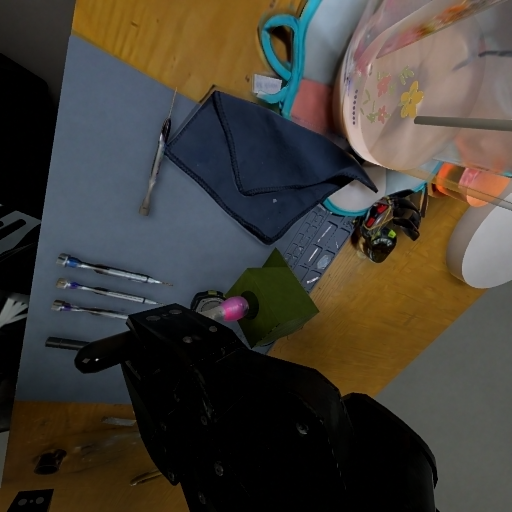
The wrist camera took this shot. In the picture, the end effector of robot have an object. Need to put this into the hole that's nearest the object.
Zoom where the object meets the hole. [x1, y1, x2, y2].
[180, 270, 280, 370]
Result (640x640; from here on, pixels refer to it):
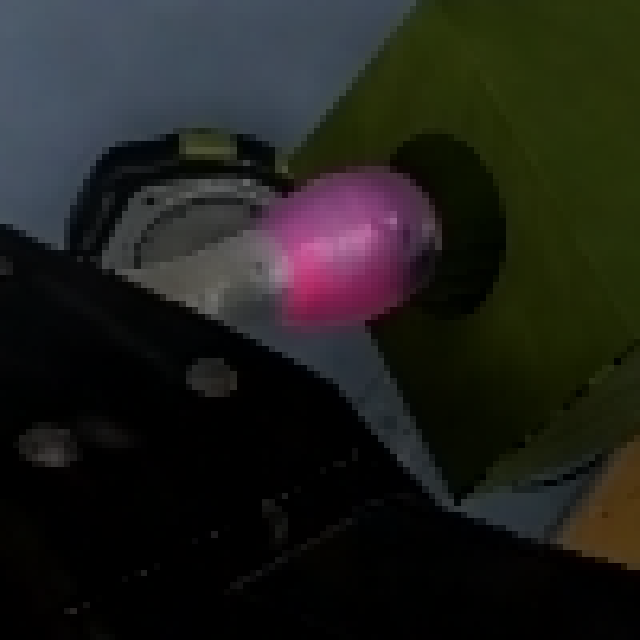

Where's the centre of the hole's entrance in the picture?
x=438, y=224

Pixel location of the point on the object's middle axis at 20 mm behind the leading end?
x=299, y=263

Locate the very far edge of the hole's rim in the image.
x=376, y=234

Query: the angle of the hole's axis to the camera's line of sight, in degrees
46

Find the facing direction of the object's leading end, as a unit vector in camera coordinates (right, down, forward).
[0.58, -0.04, 0.81]

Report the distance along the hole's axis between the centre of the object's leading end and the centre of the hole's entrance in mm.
3.2 mm

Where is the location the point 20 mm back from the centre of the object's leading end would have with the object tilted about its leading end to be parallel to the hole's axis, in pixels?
x=281, y=246

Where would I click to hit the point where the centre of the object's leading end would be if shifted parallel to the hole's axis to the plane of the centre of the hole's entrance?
x=434, y=220

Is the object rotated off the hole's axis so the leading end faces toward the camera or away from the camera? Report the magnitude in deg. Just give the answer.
7° away

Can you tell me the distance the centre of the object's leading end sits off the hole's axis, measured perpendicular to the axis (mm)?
0.8
